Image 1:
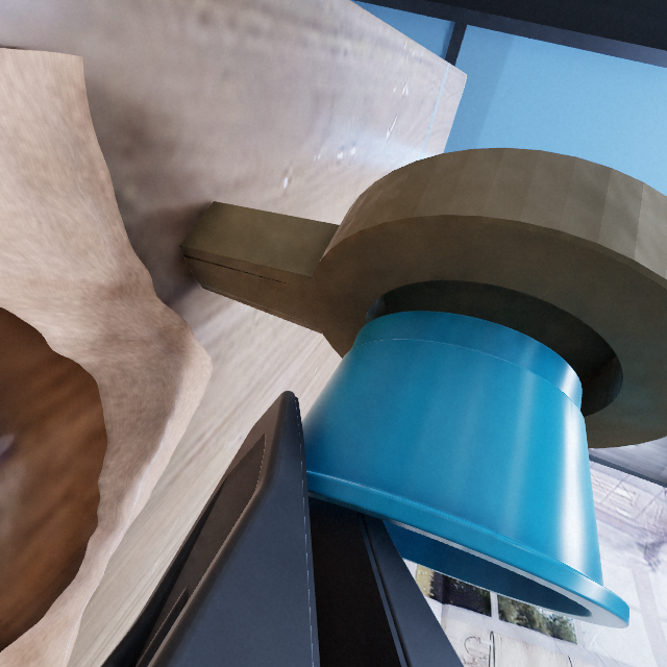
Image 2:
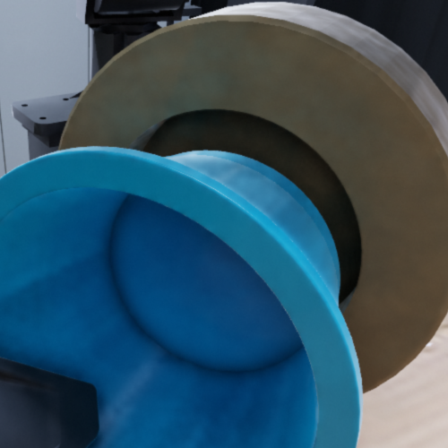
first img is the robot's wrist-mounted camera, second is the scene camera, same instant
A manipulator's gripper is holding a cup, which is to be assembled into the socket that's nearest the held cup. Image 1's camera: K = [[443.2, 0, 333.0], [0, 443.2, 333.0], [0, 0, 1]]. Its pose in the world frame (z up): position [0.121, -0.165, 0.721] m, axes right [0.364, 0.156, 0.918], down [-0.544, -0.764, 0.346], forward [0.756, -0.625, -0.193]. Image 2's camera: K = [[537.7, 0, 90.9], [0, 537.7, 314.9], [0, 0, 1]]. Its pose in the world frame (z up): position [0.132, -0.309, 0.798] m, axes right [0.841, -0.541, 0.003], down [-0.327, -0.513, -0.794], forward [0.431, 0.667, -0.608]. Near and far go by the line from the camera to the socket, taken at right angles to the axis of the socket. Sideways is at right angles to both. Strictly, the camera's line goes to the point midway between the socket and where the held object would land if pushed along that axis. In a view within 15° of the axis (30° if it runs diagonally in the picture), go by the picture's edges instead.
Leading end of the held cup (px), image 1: [458, 374]
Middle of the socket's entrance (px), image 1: [478, 362]
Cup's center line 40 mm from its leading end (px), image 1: [415, 538]
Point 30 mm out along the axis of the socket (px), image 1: [444, 474]
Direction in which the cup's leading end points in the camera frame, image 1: [0.35, -0.83, 0.43]
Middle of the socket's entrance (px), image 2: [215, 247]
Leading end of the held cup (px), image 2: [210, 271]
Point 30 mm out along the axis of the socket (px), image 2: [152, 313]
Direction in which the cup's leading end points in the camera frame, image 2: [0.53, -0.47, 0.70]
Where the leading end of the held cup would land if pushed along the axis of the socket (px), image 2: [218, 262]
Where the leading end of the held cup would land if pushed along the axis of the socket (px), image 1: [463, 359]
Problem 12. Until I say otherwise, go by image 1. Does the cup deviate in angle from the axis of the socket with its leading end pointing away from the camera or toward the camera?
Toward
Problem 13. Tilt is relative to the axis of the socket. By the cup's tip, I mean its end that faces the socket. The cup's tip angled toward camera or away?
toward
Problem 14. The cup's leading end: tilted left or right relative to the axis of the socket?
Left
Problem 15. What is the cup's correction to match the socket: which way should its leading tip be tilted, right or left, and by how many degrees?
Right, 2.7 degrees
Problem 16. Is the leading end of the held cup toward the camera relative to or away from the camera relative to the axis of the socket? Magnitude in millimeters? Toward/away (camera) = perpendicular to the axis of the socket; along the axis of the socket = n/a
Away, 1 mm
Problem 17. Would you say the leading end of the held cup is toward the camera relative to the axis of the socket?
No
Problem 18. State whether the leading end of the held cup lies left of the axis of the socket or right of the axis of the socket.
Left
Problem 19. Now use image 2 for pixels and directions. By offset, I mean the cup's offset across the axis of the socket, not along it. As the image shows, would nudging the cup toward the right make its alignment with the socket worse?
Yes
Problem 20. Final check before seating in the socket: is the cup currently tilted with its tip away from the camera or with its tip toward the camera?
It is tilted with its tip 3.3° away from the camera.
